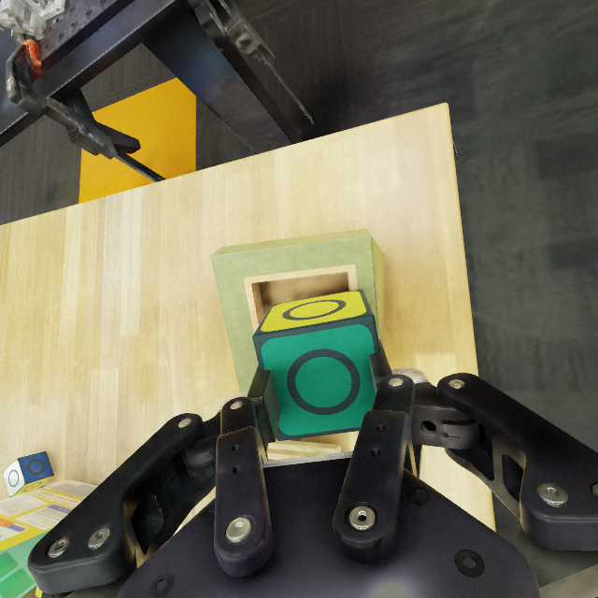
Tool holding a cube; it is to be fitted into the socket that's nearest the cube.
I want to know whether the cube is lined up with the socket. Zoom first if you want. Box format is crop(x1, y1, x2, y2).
crop(220, 220, 450, 450)
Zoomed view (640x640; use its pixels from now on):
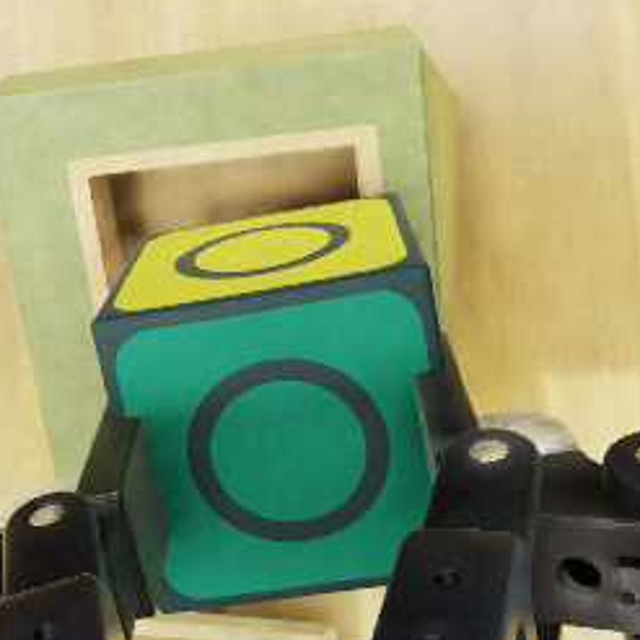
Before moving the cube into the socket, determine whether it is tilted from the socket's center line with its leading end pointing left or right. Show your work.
Leading end at (291, 334)
50 mm back along its center line: (285, 438)
If it were straight, that would be at (295, 464)
The difference has a component of 10.9 px left
At about 6.15 px/mm, that's 10.9 / 6.15 = 1.8 mm
Its back end leans asin(1.8 / 50) = 2° that way, so its leading end points right
Final answer: right
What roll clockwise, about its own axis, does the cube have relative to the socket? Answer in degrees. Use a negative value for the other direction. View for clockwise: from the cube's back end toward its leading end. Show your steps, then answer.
Across its leading end, its midline runs from (166, 354) to (419, 313)
Matched to the socket, that would run from (165, 346) to (420, 322)
So it's rolled about 4° counterclockwise
Final answer: -4
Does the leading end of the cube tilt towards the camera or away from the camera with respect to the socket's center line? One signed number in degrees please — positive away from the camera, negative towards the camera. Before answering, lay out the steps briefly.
Leading end at (291, 334)
50 mm back along its center line: (285, 438)
If it were straight, that would be at (295, 464)
The difference has a component of 24.8 px towards the camera
At about 5.36 px/mm, that's 24.8 / 5.36 = 4.6 mm
Its back end leans asin(4.6 / 50) = 5° that way, so its leading end points away from the camera
Final answer: 5
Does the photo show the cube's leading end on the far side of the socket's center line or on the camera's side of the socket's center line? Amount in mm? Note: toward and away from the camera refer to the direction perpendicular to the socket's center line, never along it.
far side, 8.1 mm
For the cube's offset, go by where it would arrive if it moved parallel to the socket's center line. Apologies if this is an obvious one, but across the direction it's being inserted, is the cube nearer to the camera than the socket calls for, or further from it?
further
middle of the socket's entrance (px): (239, 286)
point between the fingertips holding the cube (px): (287, 401)
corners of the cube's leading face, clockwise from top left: (140, 235), (399, 189), (438, 431), (192, 466)
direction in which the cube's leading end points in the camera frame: [0.09, -0.23, 0.97]
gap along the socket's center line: 5.8 mm
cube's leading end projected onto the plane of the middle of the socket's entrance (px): (290, 322)
